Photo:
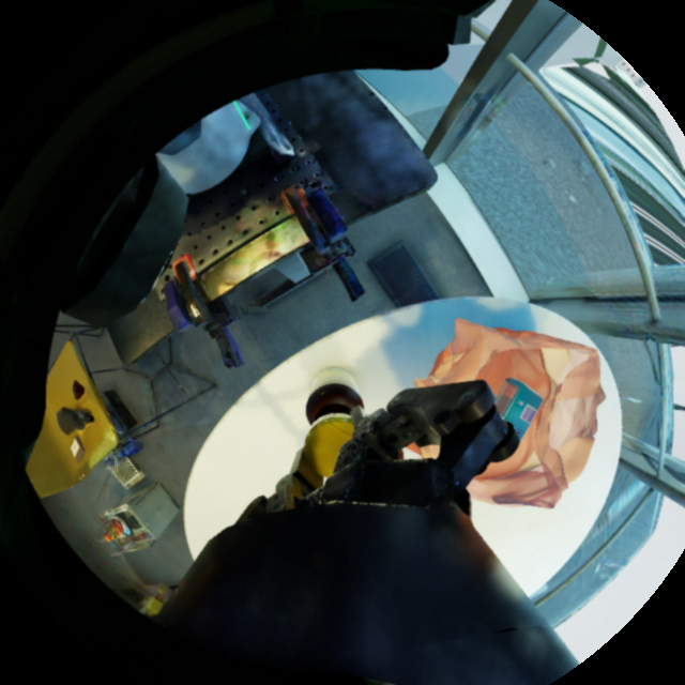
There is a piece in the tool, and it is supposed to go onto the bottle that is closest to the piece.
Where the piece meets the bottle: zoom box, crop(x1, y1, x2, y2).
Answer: crop(300, 370, 410, 480)
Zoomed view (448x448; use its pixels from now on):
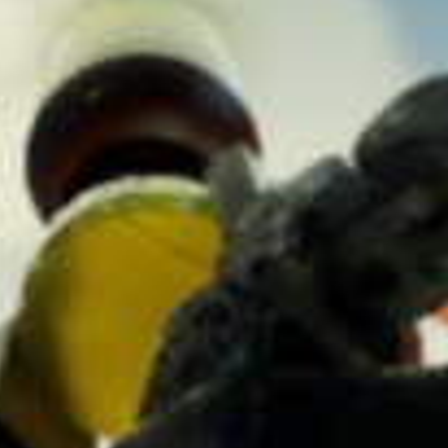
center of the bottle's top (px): [146, 220]
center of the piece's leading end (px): [152, 295]
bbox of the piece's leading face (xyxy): [26, 175, 276, 406]
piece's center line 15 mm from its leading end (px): [155, 331]
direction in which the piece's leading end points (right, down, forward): [-0.05, -0.01, 1.00]
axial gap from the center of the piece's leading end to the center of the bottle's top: 30.1 mm
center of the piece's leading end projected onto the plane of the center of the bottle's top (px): [148, 221]
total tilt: 6 degrees
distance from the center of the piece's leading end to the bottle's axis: 0.5 mm
